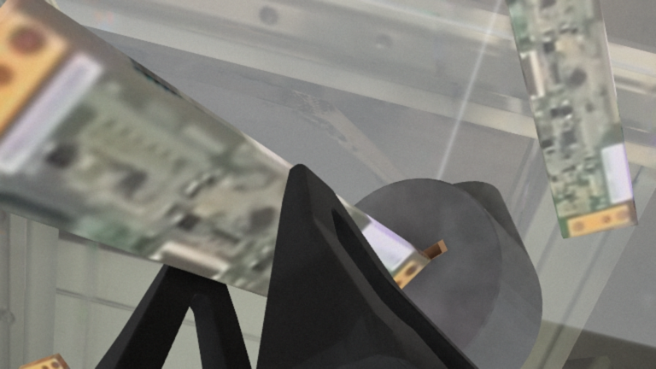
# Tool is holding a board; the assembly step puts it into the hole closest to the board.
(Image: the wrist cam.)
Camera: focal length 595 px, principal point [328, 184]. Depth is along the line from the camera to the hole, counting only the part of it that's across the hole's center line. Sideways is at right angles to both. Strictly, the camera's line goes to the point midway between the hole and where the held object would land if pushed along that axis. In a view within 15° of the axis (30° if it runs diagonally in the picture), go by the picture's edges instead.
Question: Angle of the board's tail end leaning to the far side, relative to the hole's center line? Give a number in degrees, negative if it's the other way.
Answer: -4.3
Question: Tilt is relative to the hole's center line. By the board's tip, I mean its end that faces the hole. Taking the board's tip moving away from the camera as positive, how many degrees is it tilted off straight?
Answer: 4.3°
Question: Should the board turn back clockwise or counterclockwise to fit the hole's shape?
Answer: clockwise
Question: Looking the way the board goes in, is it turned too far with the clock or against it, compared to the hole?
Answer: Against it
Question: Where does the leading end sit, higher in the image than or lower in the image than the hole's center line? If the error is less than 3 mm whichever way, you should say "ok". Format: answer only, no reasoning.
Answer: lower
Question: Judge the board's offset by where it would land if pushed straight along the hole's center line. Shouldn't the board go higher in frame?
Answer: Yes
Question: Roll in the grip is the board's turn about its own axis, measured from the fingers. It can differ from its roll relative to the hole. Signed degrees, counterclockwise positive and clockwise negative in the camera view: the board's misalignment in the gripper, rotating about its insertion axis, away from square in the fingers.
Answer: 15.9°
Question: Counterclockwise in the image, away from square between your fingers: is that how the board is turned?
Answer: Yes
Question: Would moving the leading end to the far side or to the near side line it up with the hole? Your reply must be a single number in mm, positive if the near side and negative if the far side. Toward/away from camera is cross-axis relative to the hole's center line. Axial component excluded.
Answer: -3.6
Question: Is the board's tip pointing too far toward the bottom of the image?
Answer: No
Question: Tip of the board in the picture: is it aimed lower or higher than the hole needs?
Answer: higher
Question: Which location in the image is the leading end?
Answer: [393, 291]
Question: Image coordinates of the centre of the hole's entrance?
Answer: [397, 273]
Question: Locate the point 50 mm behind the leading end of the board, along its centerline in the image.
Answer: [317, 254]
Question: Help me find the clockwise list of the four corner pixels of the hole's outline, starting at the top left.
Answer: [356, 292], [437, 243], [442, 252], [359, 302]
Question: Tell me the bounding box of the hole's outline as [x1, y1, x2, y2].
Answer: [356, 243, 442, 302]
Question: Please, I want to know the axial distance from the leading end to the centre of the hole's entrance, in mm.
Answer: 1.6 mm
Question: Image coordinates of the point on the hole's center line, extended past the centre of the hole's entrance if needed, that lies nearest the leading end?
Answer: [395, 271]
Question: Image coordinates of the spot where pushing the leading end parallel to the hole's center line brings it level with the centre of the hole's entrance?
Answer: [395, 292]
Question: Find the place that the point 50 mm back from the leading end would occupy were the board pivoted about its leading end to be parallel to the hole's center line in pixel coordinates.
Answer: [314, 242]
